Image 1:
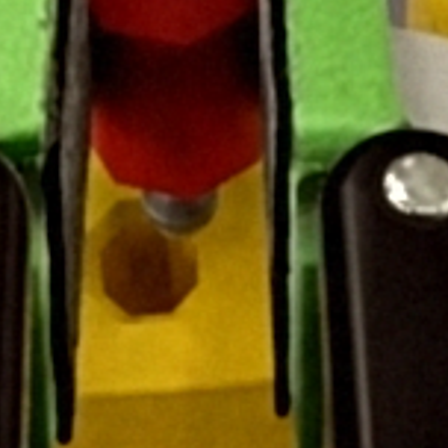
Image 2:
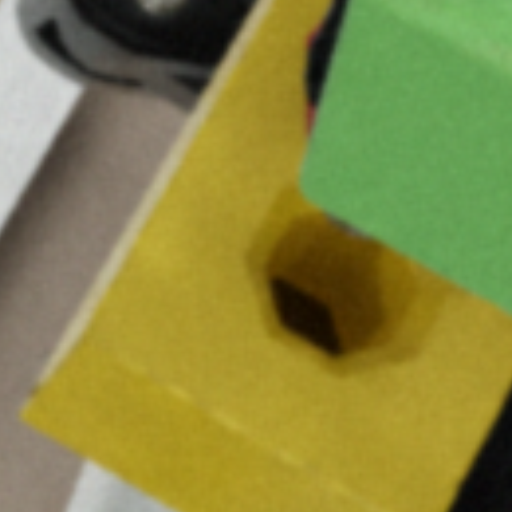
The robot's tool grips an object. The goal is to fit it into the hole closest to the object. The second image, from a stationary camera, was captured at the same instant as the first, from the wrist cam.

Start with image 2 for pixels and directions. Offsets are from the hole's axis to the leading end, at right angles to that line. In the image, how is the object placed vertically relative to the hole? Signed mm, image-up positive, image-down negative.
+3.9 mm
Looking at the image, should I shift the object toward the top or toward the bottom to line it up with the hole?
Shift it toward the bottom of the image.
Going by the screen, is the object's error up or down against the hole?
The error is up on the screen.
